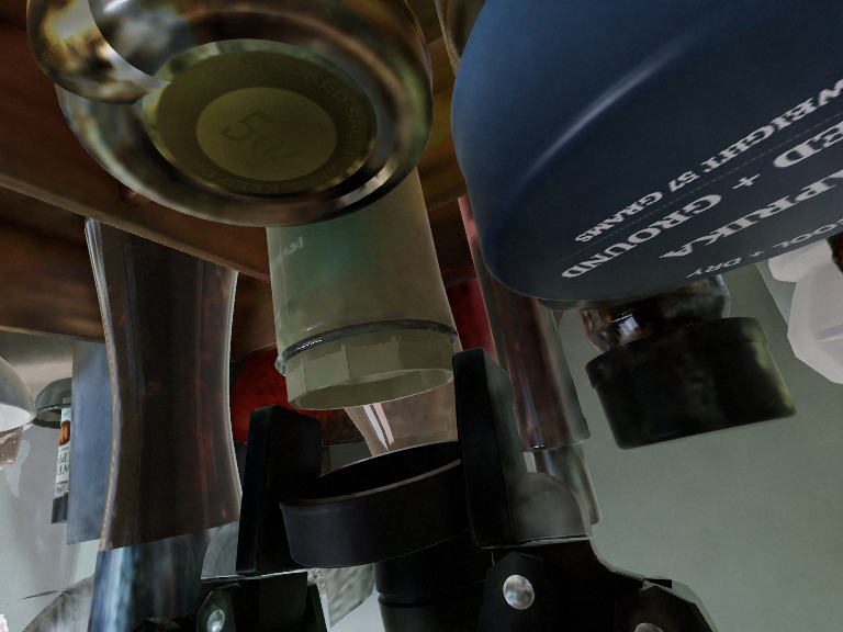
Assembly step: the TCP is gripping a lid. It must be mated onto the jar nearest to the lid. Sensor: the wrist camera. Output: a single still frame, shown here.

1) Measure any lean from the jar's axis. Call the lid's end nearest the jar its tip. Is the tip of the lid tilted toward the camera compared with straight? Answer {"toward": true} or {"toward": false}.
{"toward": true}
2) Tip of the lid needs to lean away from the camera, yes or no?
Yes
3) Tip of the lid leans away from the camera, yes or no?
No
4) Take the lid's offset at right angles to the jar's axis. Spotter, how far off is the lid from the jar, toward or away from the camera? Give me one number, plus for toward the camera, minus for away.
+6.2 mm
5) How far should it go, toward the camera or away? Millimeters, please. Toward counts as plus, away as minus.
-6.2 mm
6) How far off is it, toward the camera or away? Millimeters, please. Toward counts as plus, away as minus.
+6.2 mm
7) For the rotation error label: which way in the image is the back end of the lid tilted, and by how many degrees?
Right, 4°
